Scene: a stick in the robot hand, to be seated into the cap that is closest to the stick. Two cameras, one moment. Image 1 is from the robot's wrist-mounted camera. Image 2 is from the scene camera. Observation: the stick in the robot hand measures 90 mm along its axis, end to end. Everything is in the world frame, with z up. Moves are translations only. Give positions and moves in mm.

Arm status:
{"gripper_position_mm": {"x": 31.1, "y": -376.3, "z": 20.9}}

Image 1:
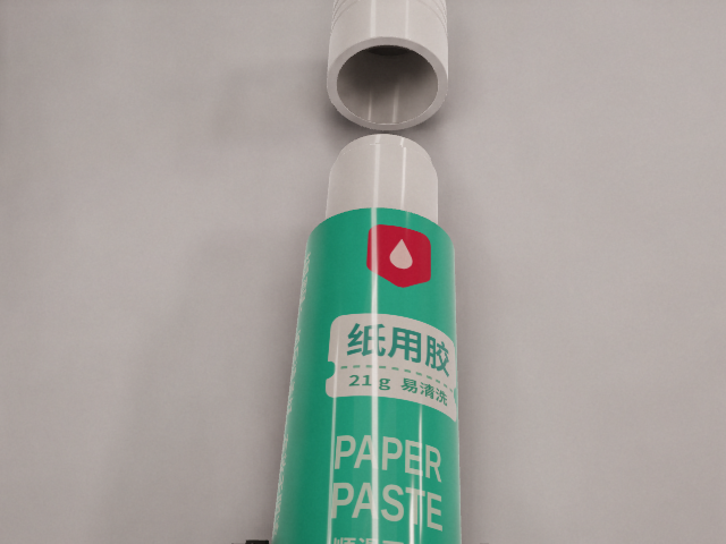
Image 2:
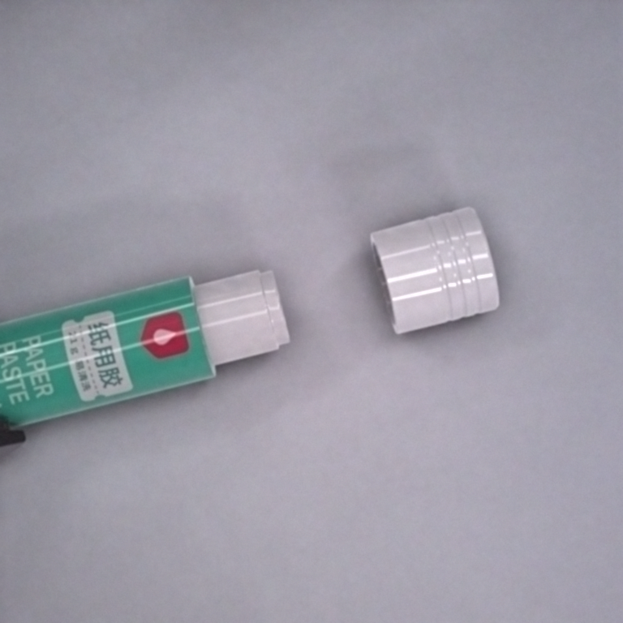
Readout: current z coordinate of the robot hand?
20.9 mm
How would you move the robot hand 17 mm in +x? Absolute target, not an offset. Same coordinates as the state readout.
{"x": 48.1, "y": -376.3, "z": 20.9}
